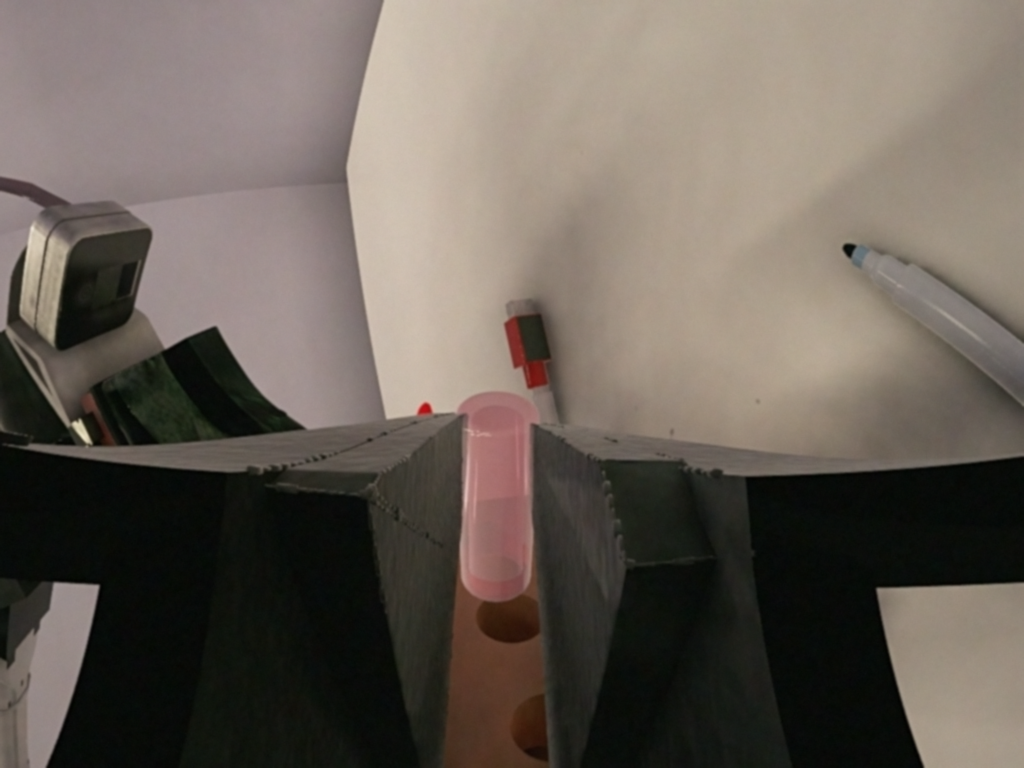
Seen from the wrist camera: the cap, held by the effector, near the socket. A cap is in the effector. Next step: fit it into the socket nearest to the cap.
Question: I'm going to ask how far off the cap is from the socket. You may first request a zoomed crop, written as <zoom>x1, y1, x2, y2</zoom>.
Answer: <zoom>310, 300, 660, 650</zoom>
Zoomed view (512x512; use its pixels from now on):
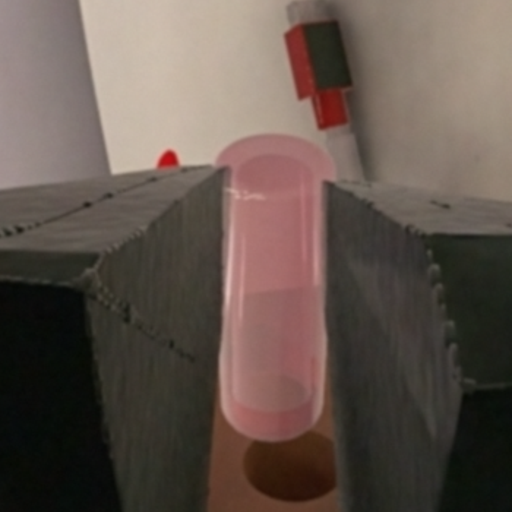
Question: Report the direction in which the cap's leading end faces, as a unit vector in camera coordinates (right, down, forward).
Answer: [-0.03, 0.88, 0.48]
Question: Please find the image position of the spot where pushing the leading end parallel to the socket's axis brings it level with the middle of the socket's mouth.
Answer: [271, 463]
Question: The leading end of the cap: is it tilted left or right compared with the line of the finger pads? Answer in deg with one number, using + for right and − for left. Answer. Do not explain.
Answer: -0.1
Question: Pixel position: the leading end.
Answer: [272, 402]
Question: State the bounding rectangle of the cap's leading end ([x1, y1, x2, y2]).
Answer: [221, 365, 322, 442]
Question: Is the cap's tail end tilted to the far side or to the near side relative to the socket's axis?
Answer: near side
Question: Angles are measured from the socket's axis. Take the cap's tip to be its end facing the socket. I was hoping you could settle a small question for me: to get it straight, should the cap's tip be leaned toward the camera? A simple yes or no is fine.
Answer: Yes
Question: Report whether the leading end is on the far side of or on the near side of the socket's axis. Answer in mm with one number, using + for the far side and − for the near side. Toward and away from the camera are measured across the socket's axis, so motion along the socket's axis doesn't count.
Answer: -0.2
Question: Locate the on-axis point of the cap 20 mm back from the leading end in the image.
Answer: [272, 295]
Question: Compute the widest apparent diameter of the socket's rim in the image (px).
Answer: 103 px
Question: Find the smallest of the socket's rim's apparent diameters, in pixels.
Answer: 74 px
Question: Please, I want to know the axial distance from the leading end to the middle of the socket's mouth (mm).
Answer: 12.9 mm
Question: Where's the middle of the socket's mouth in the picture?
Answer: [294, 463]
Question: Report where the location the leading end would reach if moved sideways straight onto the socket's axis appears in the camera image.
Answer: [296, 401]
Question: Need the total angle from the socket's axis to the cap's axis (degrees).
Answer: 7.5°
